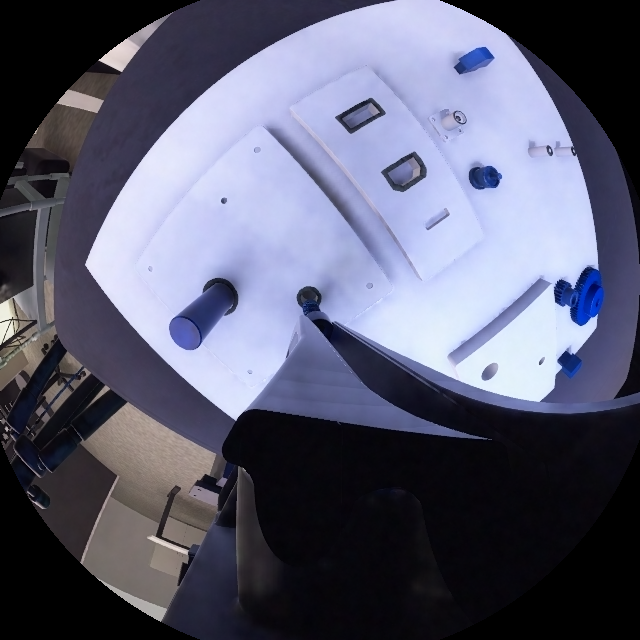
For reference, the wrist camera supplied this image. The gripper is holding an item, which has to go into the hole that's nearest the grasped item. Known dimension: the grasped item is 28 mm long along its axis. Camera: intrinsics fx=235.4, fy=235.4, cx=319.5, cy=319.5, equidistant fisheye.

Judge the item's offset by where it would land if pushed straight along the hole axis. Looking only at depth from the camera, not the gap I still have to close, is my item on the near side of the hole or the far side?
It's on the far side.
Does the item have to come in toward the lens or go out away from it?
in
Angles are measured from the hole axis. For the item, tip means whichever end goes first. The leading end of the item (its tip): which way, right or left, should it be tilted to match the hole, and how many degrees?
Right, 8°
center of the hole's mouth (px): (309, 298)
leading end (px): (310, 306)
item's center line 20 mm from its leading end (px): (315, 324)
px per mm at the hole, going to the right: 1.9
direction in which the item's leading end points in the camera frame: [-0.16, -0.43, 0.89]
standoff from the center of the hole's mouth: 6.2 mm
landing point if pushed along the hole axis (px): (310, 301)
